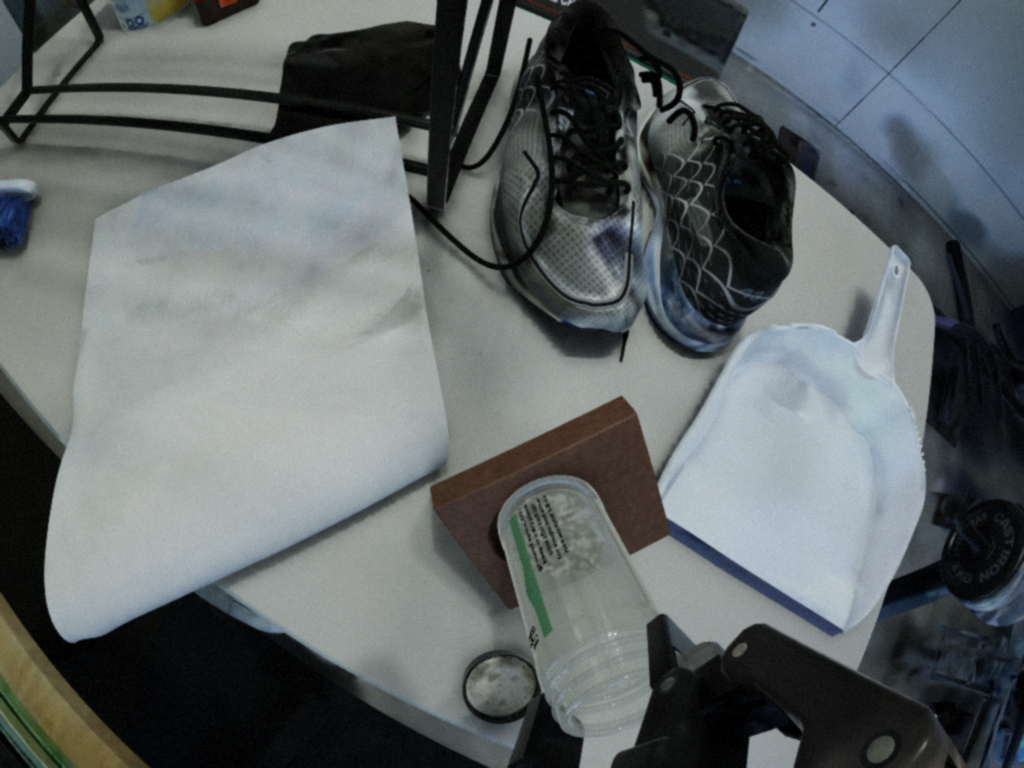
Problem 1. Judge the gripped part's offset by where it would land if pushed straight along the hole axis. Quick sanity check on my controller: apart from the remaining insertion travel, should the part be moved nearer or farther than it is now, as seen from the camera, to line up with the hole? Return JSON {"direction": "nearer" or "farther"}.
{"direction": "farther"}

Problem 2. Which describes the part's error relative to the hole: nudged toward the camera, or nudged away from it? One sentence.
It's nudged toward the camera.

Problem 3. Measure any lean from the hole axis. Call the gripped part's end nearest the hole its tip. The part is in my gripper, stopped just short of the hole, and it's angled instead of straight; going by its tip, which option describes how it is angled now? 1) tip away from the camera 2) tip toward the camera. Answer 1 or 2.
1

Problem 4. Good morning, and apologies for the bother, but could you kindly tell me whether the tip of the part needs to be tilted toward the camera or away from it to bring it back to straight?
Toward

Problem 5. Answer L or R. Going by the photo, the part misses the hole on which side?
R
